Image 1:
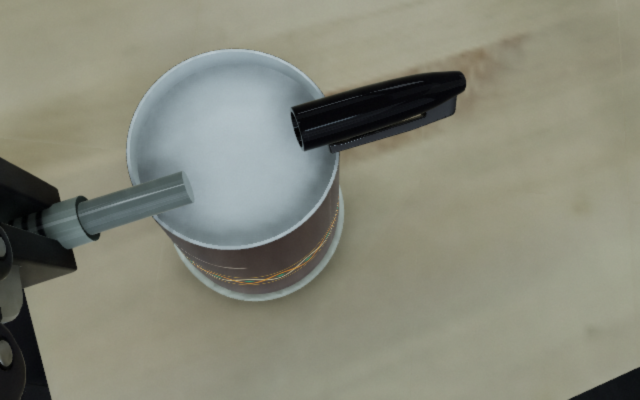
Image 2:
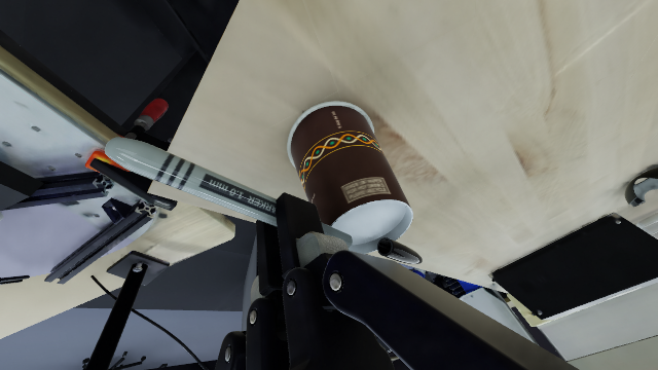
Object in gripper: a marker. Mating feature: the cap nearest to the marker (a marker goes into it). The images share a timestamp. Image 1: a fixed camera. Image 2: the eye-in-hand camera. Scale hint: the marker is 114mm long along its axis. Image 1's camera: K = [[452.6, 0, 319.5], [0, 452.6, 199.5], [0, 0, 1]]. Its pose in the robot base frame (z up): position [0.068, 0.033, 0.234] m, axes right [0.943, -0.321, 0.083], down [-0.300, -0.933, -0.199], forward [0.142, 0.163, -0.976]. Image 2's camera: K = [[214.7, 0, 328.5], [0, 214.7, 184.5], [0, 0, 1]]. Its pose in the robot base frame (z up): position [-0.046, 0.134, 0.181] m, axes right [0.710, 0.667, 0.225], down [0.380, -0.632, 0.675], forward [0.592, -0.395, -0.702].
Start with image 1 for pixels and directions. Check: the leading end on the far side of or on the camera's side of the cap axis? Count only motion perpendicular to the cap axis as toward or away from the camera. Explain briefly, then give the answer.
Image 1: leading end at (188, 186), cap at (296, 129)
Image 2: leading end at (346, 241), cap at (384, 246)
Let g be the gap along the axis, d the offset away from image 1's camera, and s the offset downward in image 1
s ≈ 6.3 mm
In image 1 it looks 31.9 mm out along the axis: 0.99 g + 0.13 d = 31.9
In image 2 it looks 5.5 mm across the axis (down is positive): -0.85 d + 0.52 s = 5.5
Solving: g = 32.6 mm, d = -2.6 mm
Answer: Camera's side

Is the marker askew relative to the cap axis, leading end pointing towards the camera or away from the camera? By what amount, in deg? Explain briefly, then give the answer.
Leading end at (188, 186)
30 mm back along its center line: (76, 222)
If it were straight, that would be at (73, 221)
The difference has a component of 2.1 px away from the camera
At about 1.52 px/mm, that's 2.1 / 1.52 = 1.4 mm
Its tail end leans asin(1.4 / 30) = 3° that way, so its leading end points towards the camera
Answer: 3° towards

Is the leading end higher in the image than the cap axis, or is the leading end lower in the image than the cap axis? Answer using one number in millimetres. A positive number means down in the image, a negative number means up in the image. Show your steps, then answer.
Leading end at (188, 186), cap at (296, 129)
Gap along the axis ≈ 32.5 mm
Pushed straight in, it lands at (304, 151)
Its miss has a component of 22.9 px down in the image
Scale that way ≈ 3.65 px/mm
Offset = 22.9 / 3.65 = 6.3 mm
Answer: 6.3
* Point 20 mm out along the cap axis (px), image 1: (227, 150)
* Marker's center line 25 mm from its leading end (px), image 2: (316, 229)
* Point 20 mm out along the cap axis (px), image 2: (367, 239)
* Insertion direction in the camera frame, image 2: [0.71, 0.39, 0.58]
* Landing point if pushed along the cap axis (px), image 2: (377, 252)

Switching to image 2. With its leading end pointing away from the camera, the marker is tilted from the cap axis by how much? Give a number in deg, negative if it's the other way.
-2

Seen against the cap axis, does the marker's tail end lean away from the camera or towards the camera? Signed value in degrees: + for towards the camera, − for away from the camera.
-2
